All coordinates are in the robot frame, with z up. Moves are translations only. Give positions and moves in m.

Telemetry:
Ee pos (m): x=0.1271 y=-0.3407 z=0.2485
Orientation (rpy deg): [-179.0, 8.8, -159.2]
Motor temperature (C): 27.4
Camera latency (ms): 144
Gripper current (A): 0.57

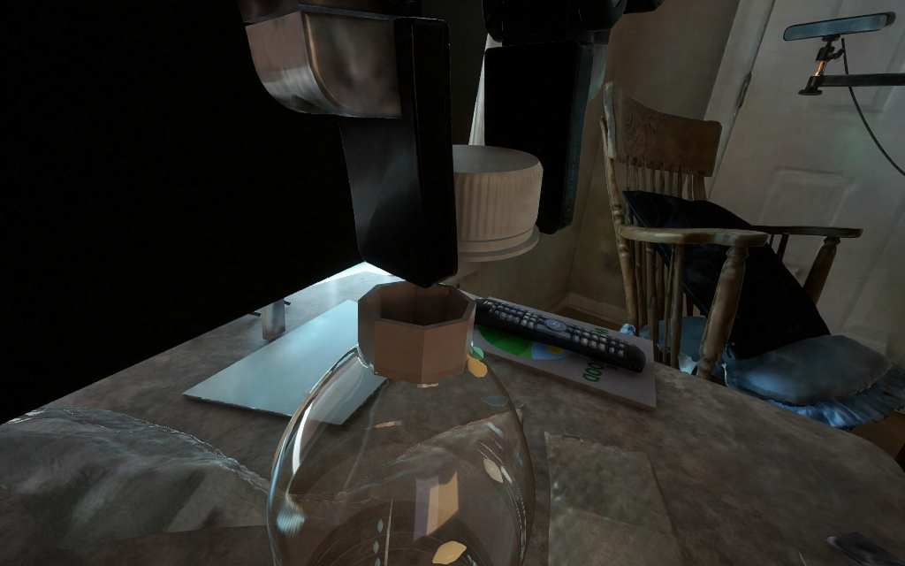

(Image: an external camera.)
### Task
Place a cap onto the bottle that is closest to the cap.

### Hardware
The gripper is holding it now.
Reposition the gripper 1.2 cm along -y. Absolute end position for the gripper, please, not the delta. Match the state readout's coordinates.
x=0.1271 y=-0.3527 z=0.2485

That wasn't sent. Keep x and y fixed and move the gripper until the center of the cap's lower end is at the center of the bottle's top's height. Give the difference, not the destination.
x=0.0000 y=0.0000 z=-0.0136
